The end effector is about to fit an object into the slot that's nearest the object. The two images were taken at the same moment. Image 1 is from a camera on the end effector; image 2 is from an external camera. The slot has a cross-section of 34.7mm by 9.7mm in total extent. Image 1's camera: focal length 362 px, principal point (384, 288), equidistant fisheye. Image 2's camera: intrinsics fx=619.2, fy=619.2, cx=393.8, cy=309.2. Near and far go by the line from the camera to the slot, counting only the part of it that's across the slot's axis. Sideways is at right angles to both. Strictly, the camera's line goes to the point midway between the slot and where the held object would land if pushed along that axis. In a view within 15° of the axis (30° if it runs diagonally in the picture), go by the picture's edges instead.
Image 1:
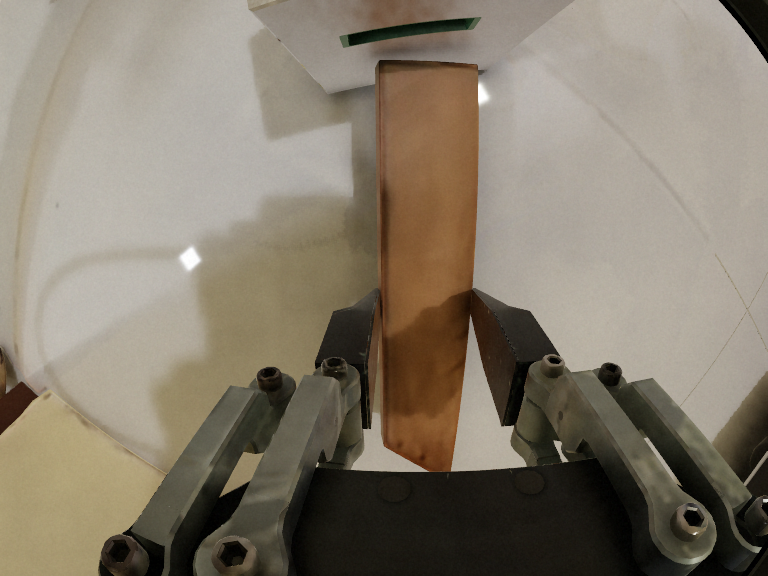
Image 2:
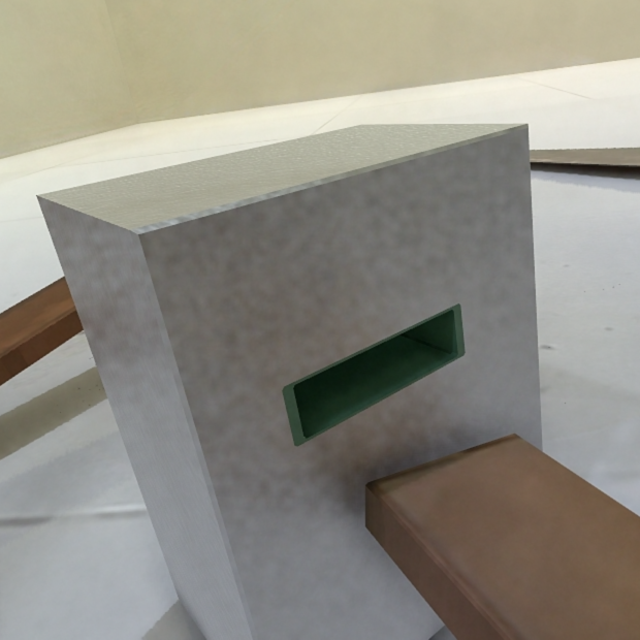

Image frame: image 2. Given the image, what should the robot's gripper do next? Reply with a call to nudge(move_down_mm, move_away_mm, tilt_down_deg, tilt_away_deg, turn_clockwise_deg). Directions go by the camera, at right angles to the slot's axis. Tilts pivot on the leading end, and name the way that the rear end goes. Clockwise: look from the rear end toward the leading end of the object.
nudge(-11.6, -21.6, -7, 7, -9)

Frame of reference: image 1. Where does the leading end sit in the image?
(426, 62)

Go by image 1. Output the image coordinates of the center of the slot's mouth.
(410, 30)

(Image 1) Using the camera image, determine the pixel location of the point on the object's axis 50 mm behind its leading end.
(427, 205)

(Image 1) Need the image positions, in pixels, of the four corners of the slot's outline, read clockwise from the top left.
(346, 35), (475, 18), (467, 29), (349, 46)

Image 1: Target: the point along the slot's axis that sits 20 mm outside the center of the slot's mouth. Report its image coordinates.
(424, 95)

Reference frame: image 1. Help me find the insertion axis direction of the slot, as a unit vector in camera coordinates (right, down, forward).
[-0.19, -0.92, -0.33]

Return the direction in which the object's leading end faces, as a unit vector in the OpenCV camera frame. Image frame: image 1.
[-0.01, -0.94, -0.34]

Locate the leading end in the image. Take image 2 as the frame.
(442, 474)

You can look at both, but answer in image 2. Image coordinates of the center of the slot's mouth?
(384, 369)

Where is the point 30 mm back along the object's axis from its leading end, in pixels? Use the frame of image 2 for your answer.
(558, 576)

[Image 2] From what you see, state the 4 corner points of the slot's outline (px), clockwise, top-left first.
(292, 385), (453, 308), (458, 356), (304, 439)

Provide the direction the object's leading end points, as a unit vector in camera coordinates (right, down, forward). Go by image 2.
[-0.50, -0.27, 0.82]

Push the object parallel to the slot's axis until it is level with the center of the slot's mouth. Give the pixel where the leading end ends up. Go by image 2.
(426, 465)

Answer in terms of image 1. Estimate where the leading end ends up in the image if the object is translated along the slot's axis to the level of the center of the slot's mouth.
(424, 50)
